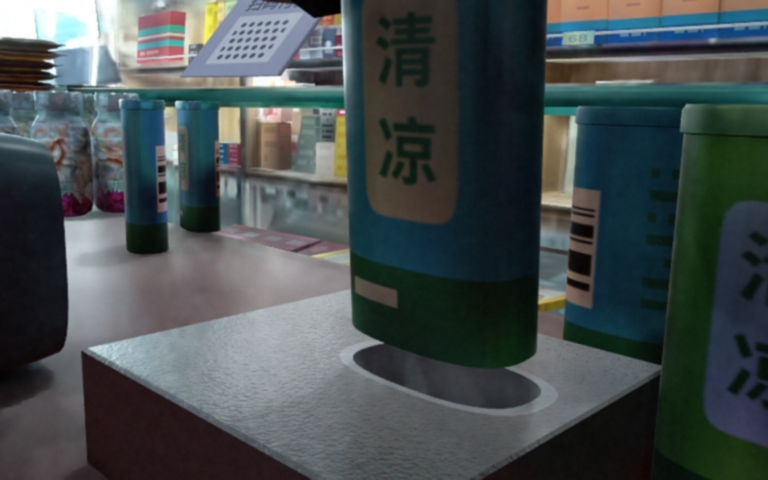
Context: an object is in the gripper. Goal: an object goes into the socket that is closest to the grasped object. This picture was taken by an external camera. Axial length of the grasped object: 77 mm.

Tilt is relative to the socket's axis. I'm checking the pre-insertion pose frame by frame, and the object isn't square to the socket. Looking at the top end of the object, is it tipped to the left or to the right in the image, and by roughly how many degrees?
To the left, about 2°
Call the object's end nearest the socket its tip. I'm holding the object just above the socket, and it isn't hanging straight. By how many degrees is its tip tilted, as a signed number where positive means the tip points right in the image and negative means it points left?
2°
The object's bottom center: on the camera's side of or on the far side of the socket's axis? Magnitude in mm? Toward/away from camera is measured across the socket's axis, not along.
camera's side, 1.6 mm
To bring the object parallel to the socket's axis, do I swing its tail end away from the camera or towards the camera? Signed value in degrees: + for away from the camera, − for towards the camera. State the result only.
+4
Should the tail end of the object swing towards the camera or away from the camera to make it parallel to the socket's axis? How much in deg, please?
away, 4°
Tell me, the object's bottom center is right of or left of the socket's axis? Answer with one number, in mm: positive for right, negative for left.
-0.8
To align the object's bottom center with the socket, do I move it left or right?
right
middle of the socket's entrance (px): (441, 371)
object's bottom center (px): (439, 333)
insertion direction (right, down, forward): [-0.02, 0.98, 0.18]
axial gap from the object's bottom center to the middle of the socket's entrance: 8.3 mm
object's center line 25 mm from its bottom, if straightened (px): (443, 203)
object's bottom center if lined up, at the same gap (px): (443, 330)
